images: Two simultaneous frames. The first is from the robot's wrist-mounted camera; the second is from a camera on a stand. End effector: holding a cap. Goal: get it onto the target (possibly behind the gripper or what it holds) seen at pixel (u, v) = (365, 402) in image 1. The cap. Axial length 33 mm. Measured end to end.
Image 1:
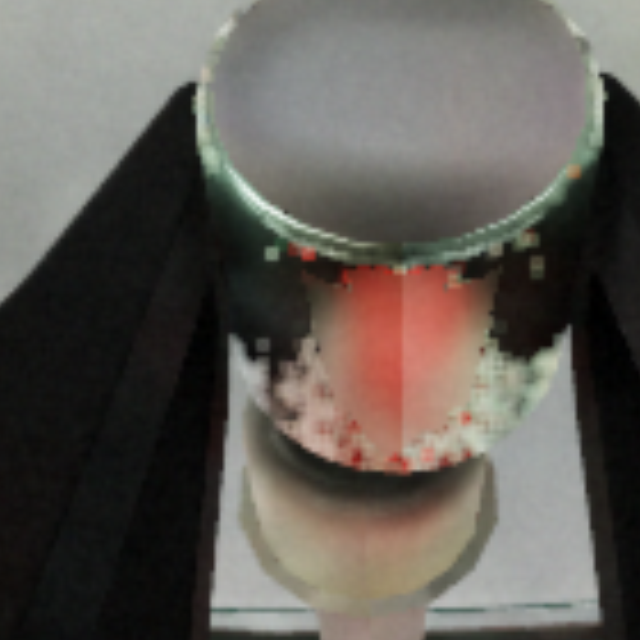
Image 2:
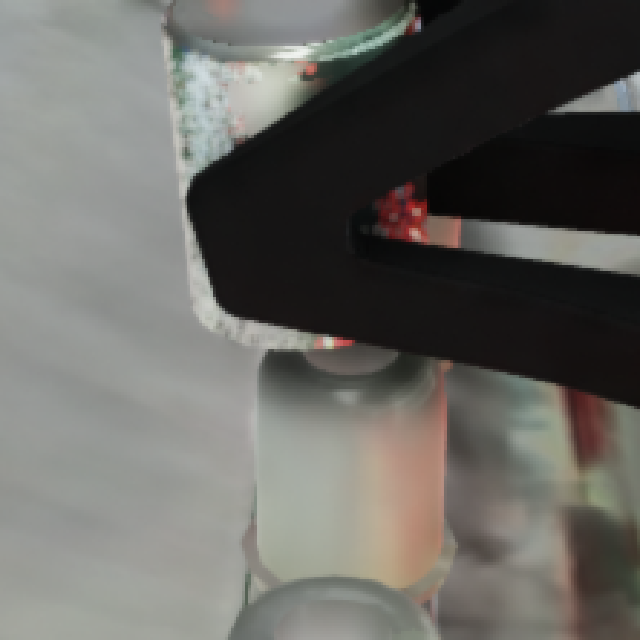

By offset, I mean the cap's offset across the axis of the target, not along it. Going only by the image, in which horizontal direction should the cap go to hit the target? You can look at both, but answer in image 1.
Leftward
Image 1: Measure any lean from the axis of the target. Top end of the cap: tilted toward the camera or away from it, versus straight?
Away
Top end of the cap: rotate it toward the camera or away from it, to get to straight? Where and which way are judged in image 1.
Toward
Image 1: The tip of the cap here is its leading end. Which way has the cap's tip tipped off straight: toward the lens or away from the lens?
Toward the lens, by 4°.
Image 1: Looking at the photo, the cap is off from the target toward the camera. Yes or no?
No
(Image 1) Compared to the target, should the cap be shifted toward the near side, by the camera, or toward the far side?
Toward the near side, 4.7 mm.
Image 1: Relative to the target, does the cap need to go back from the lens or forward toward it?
Forward toward the lens, 4.7 mm.
